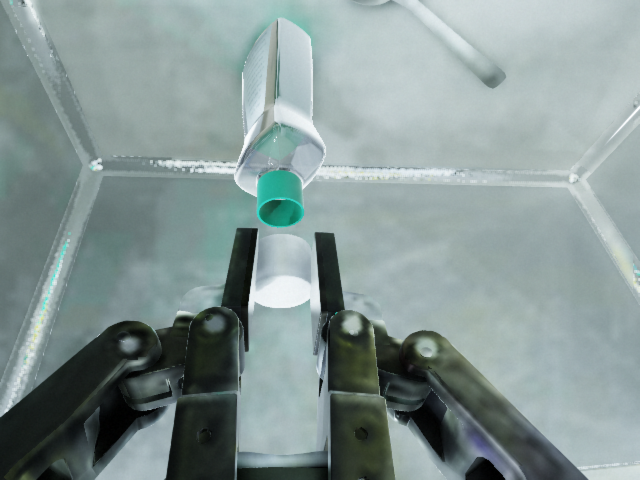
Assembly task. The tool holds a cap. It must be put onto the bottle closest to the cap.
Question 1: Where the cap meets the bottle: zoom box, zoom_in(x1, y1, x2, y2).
zoom_in(210, 140, 370, 300)
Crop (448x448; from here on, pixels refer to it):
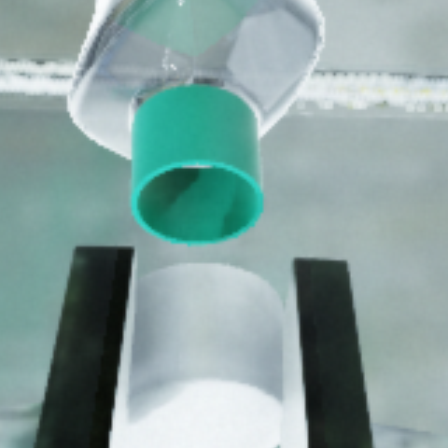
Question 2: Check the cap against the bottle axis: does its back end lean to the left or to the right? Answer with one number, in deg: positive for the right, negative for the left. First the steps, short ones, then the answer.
Leading end at [199, 315]
10 mm back along its center line: [200, 376]
If it were straight, that would be at [201, 378]
The difference has a component of 0.6 px to the left
At about 7.58 px/mm, that's 0.6 / 7.58 = 0.1 mm
Its back end leans asin(0.1 / 10) = 1° that way, so its leading end points to the right
Answer: -1
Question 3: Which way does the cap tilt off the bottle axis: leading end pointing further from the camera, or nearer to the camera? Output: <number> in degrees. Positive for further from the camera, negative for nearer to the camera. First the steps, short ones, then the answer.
If it were straight, the cap would be seen about 56° from end-on
It's seen about 53° from end-on
Its back end leans 56 - 53 = 3° nearer to the camera, so its leading end points further from the camera
Answer: 3
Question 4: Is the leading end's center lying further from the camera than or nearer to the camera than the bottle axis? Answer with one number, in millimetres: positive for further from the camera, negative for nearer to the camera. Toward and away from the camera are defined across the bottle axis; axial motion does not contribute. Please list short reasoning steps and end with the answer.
Leading end at [199, 315], bottle at [197, 205]
Gap along the axis ≈ 22.0 mm
Pushed straight on, it lands at [195, 192]
Its miss has a component of 12.2 px nearer to the camera
Scale that way ≈ 4.24 px/mm
Offset = 12.2 / 4.24 = 2.9 mm
Answer: -2.9
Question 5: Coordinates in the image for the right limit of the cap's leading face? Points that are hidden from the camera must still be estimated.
[283, 313]
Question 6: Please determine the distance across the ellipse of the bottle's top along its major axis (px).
132
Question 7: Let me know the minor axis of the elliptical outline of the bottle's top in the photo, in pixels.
84
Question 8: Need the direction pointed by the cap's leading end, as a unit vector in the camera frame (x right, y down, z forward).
[-0.08, -0.78, 0.62]
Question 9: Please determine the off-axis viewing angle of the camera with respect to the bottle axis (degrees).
51
